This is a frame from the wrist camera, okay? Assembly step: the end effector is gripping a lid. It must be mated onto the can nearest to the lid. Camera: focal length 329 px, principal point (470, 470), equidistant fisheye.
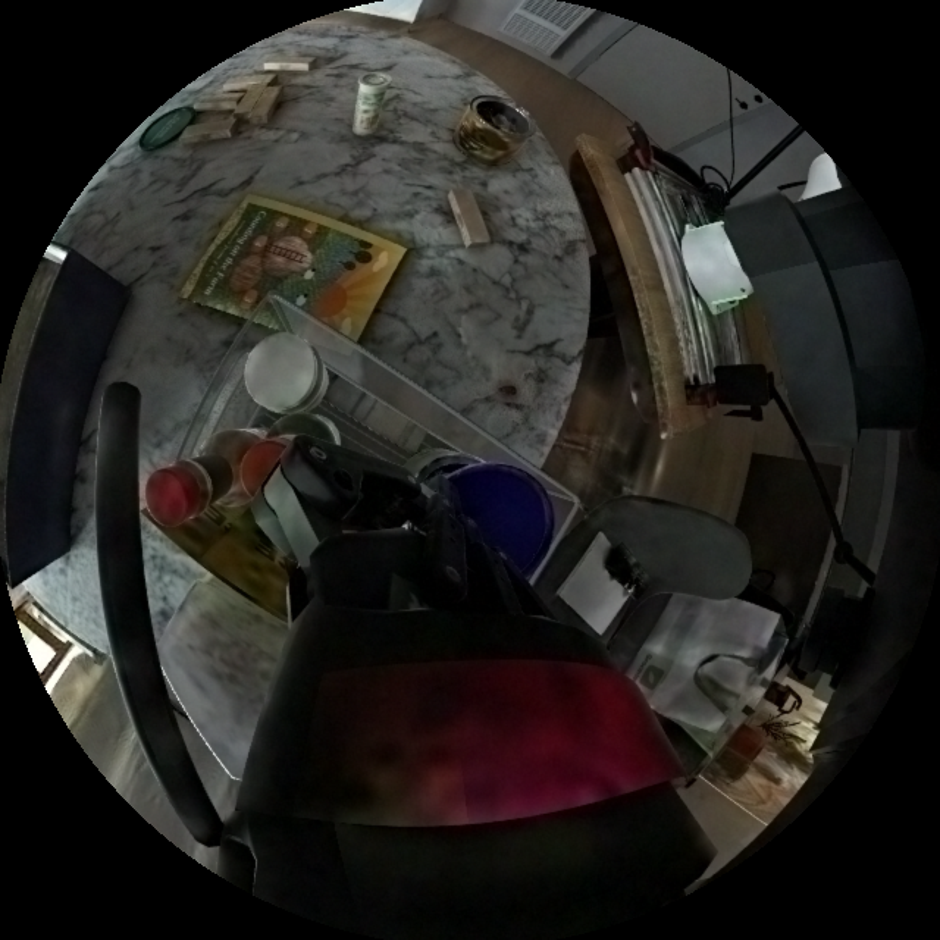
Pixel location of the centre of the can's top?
(457, 507)

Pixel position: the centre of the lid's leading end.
(483, 531)

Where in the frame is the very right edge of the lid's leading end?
(547, 525)

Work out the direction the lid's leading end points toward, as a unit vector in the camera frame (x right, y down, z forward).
[-0.24, -0.25, 0.94]

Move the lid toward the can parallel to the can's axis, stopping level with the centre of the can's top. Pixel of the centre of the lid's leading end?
(448, 503)

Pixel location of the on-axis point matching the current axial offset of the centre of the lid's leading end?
(495, 534)

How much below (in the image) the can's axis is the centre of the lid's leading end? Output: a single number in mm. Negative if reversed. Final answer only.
-3.4

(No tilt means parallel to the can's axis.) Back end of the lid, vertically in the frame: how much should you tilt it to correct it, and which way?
6°, up

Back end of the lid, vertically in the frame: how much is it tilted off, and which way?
6°, down
